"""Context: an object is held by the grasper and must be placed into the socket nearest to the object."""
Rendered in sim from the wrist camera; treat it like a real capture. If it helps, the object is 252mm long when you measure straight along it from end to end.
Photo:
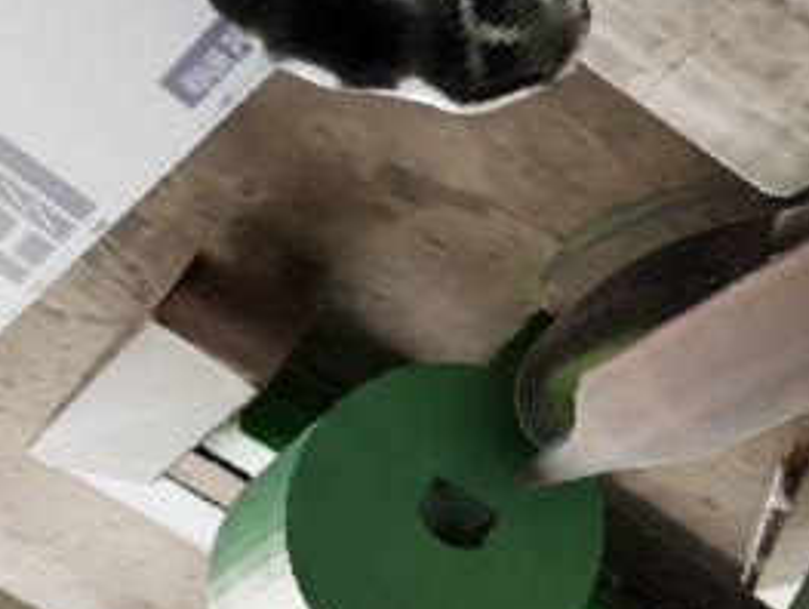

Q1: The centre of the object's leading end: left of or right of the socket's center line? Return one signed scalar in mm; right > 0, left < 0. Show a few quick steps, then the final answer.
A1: Leading end at (518, 482), socket at (455, 517)
Gap along the axis ≈ 18.3 mm
Pushed straight in, it lands at (477, 507)
Its miss has a component of 20.9 px right
Scale that way ≈ 5.33 px/mm
Offset = 20.9 / 5.33 = 3.9 mm
Answer: 3.9
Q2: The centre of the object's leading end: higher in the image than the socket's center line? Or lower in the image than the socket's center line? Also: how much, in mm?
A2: 2.6 mm higher
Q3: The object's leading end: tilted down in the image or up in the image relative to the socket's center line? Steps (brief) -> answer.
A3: Leading end at (518, 482)
50 mm back along its center line: (643, 425)
If it were straight, that would be at (651, 399)
The difference has a component of 26.6 px down in the image
At about 6.3 px/mm, that's 26.6 / 6.3 = 4.2 mm
Its tail end leans asin(4.2 / 50) = 5° that way, so its leading end points up in the image
Answer: up
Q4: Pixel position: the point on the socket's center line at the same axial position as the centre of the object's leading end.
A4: (494, 492)
